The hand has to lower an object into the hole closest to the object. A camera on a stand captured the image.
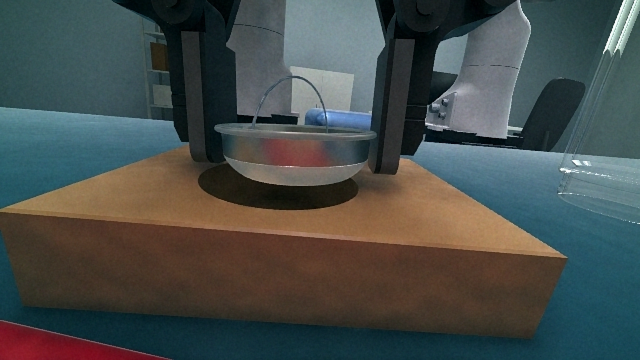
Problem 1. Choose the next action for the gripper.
Tilt the object's top 3° right and 4° toward the camera, pivoting on its leading end. Move the object 4.8 mm left and 1.1 mm toward the camera. Then push it straight in.
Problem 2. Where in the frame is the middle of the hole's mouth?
(282, 178)
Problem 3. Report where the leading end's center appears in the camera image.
(296, 172)
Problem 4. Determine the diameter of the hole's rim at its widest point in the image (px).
161
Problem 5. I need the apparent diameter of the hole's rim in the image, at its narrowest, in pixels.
49
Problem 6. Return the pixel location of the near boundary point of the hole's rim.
(277, 209)
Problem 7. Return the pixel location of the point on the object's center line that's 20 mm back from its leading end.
(298, 112)
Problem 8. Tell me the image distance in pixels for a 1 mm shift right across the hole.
3.0
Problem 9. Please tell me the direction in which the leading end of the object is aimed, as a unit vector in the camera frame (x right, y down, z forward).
[-0.05, 0.97, 0.24]
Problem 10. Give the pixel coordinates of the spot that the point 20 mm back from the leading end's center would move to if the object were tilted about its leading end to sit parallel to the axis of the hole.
(301, 113)
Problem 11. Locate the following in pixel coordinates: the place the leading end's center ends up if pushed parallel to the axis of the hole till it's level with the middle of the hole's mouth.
(296, 178)
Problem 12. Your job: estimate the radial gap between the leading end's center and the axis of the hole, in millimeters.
4.9
